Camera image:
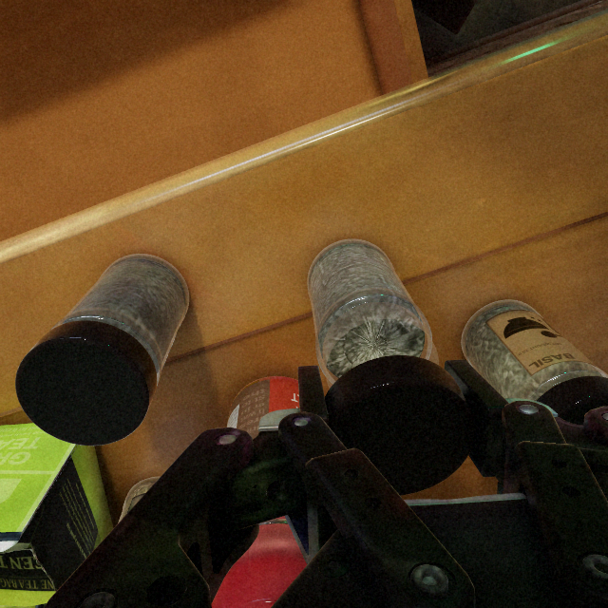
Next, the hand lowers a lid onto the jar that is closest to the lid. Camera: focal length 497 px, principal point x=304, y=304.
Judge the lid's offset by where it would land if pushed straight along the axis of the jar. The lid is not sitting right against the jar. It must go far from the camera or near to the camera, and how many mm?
Near to the camera, by 2.5 mm.
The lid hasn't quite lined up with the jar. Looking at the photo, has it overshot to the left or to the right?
It has overshot to the left.
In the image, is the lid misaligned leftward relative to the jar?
Yes
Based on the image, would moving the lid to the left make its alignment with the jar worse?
Yes
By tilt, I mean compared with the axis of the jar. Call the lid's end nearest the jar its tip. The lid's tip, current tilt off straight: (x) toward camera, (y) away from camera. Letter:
x
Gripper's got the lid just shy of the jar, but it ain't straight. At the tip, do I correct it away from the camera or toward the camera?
Away
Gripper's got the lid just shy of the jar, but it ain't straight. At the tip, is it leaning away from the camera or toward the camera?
Toward
